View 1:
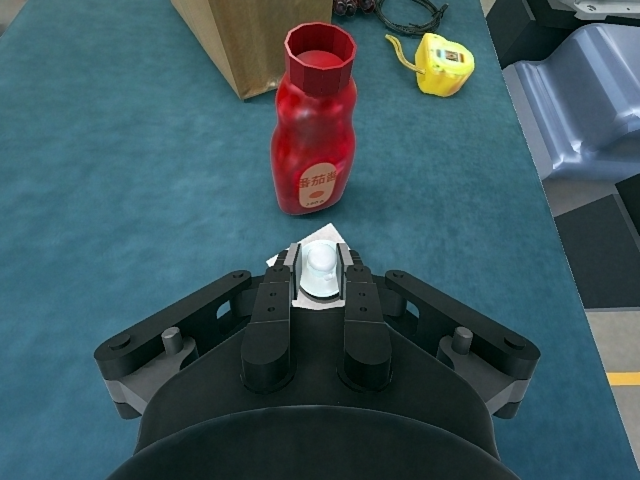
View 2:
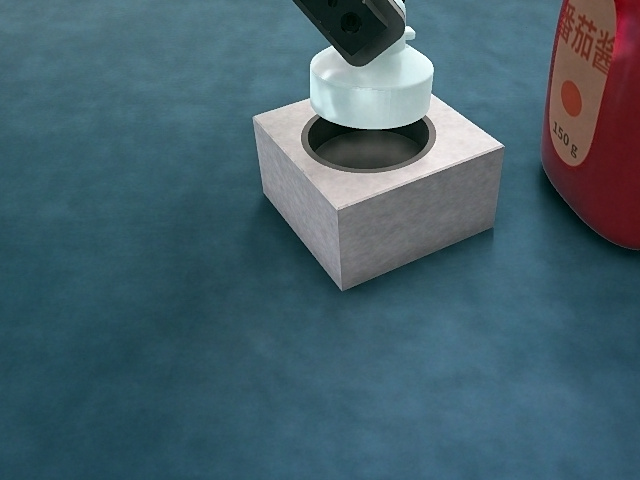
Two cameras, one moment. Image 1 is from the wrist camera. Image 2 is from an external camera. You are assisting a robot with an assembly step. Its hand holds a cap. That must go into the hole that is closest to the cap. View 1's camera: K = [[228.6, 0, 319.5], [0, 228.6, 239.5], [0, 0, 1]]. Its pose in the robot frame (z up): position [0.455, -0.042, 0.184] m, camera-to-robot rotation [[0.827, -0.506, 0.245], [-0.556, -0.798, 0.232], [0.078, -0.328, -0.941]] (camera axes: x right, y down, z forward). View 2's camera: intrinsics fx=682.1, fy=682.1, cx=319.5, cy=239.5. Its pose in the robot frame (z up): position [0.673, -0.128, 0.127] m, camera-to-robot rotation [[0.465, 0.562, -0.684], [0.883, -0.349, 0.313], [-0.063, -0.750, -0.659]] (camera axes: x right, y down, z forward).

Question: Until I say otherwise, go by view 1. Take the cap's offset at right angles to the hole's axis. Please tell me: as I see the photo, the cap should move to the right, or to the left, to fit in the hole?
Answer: To the right
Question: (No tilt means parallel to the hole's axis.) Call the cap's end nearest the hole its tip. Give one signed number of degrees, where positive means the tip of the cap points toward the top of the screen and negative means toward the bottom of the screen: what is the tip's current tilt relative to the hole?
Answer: -3
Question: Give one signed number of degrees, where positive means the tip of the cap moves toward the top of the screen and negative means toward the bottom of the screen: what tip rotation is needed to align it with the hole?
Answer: 3
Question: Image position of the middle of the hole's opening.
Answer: x=324, y=273
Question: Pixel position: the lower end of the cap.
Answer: x=322, y=270
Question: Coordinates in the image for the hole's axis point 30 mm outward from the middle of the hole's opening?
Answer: x=328, y=266
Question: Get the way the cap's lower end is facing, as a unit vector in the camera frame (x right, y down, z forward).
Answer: [0.03, 0.38, 0.92]
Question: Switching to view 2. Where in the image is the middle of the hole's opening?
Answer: x=368, y=133
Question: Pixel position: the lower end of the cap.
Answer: x=369, y=103
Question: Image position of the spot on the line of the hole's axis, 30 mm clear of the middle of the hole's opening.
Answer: x=366, y=56
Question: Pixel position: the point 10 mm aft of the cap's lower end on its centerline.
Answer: x=371, y=76
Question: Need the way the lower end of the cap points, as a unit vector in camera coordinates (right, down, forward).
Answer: [-0.01, 0.81, 0.58]
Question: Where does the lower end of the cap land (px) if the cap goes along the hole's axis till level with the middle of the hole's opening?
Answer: x=370, y=130
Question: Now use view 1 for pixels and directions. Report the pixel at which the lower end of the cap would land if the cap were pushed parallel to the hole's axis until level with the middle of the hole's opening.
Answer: x=321, y=273
